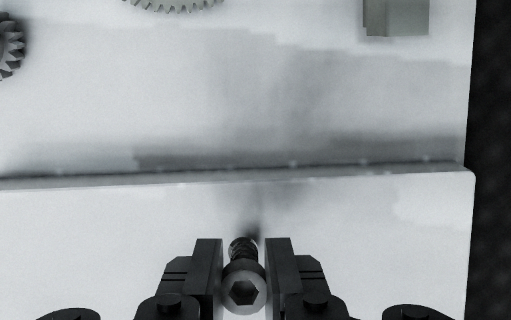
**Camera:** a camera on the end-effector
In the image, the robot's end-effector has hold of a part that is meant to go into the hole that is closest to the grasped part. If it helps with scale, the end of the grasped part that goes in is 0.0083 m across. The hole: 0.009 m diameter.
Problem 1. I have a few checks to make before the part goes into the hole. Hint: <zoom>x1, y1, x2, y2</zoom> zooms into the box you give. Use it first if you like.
<zoom>210, 210, 310, 310</zoom>
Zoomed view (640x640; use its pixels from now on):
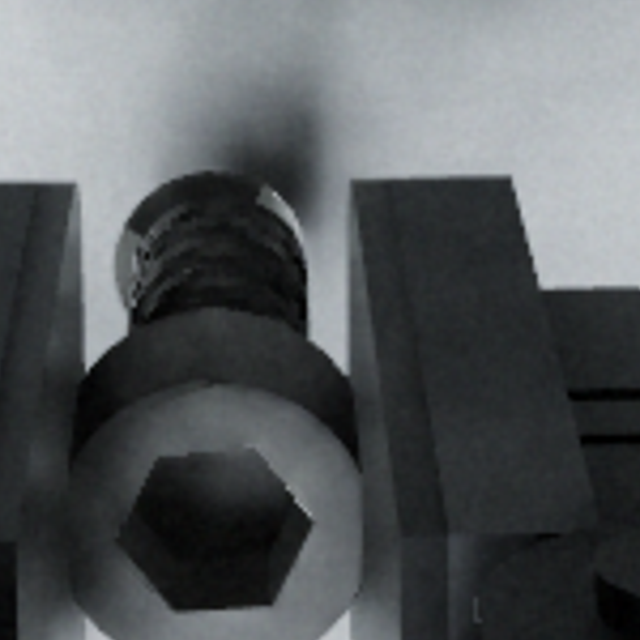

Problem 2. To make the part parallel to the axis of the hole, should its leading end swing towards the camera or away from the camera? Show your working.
If it were straight, the part would be seen about 23° from end-on
It's seen about 21° from end-on
Its rear end leans 23 - 21 = 2° towards the camera, so its leading end points away from the camera
Final answer: towards

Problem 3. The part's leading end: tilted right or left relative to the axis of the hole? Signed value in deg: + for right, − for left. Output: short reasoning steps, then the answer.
Leading end at (219, 274)
20 mm back along its center line: (215, 447)
If it were straight, that would be at (272, 456)
The difference has a component of 52.1 px left
At about 23.81 px/mm, that's 52.1 / 23.81 = 2.2 mm
Its rear end leans asin(2.2 / 20) = 6° that way, so its leading end points right
Final answer: 6

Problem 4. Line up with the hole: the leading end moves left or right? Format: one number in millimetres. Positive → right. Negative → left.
-0.3
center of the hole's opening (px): (210, 262)
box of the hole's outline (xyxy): [117, 173, 302, 349]
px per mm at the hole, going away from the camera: 19.4
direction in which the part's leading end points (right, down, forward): [-0.01, -0.21, 0.98]
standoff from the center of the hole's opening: 2.5 mm
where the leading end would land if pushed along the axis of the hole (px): (213, 254)
